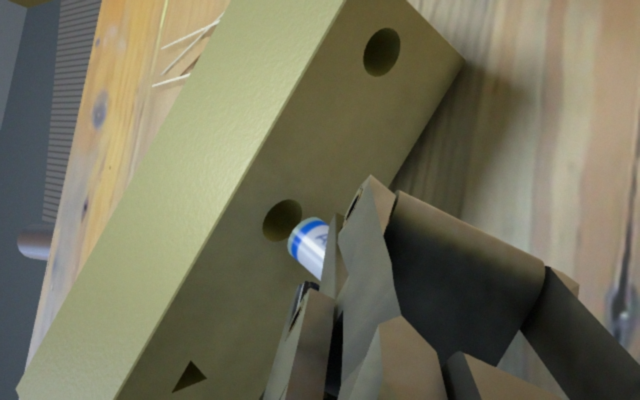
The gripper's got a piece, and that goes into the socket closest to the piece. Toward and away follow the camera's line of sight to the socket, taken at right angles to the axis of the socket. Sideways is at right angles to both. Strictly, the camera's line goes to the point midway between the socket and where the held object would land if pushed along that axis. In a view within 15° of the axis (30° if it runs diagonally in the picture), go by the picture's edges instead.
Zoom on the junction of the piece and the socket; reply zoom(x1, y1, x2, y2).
zoom(240, 170, 340, 270)
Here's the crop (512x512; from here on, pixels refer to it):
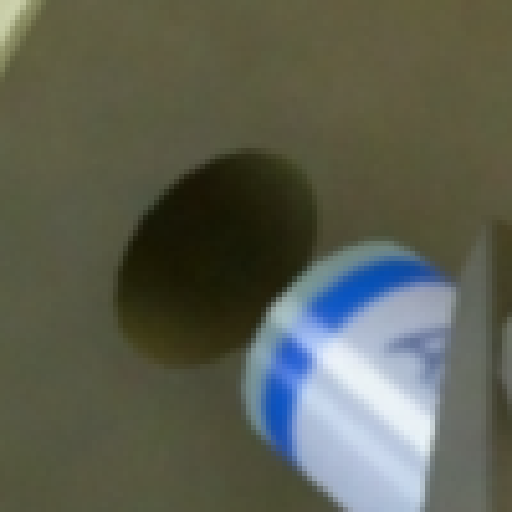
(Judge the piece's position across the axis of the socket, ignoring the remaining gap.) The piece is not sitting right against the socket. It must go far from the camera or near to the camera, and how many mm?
Near to the camera, by 3.2 mm.
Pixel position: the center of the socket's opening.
(218, 260)
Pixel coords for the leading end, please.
(334, 341)
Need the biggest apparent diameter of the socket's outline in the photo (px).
247
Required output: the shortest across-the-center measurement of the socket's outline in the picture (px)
166
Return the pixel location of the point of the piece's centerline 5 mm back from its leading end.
(385, 384)
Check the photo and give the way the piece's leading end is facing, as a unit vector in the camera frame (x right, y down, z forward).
[-0.61, -0.46, 0.65]
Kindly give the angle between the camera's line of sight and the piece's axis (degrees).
51
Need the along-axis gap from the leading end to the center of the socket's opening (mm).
8.4
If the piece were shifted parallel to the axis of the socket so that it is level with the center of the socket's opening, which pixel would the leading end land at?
(253, 274)
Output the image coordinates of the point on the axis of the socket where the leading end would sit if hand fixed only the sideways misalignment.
(300, 328)
